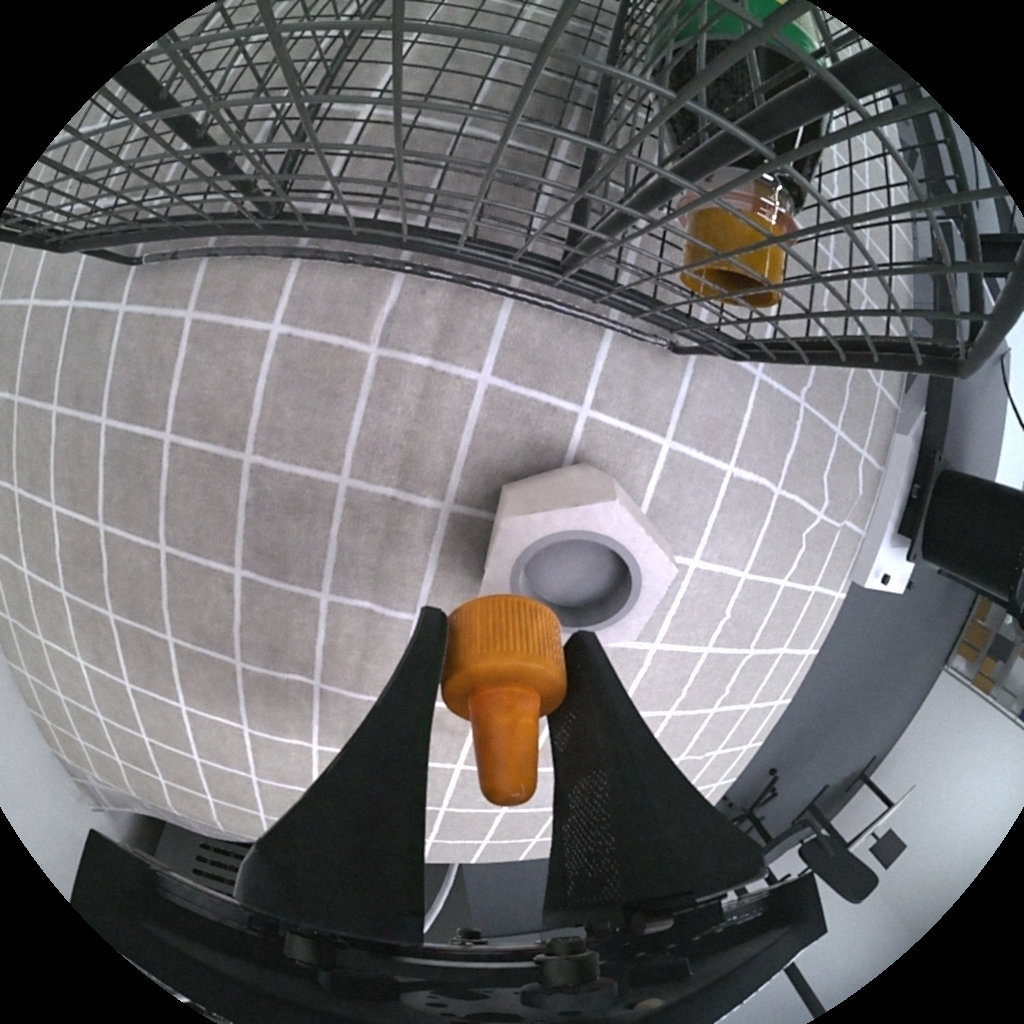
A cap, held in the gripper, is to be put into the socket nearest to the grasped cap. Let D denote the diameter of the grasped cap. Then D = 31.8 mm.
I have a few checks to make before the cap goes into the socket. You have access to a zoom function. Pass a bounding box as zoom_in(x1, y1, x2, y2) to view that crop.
zoom_in(290, 390, 790, 890)
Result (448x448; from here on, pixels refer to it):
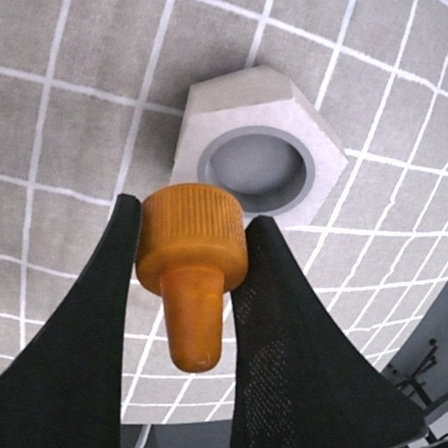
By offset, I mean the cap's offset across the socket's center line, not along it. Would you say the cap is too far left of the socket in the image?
Yes
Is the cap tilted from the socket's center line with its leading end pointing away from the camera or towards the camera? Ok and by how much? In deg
towards, 3°
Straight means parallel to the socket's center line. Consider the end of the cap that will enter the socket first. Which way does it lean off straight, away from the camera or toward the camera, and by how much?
Toward the camera, 3°
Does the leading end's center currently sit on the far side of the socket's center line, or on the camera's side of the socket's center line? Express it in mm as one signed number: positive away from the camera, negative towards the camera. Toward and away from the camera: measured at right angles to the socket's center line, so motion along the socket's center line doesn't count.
-5.6
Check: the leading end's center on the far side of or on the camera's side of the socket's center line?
camera's side
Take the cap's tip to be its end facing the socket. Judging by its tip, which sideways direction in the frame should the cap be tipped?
Right
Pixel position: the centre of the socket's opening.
[256, 176]
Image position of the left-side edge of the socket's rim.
[205, 171]
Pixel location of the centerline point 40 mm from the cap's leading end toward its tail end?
[196, 347]
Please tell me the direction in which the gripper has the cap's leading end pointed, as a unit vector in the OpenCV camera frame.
[-0.06, -0.52, 0.85]
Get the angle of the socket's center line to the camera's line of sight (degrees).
39°
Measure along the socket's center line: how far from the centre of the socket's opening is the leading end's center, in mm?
31.4 mm
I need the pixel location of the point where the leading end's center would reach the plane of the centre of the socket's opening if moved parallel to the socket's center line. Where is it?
[202, 158]
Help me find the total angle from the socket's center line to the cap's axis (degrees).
12°
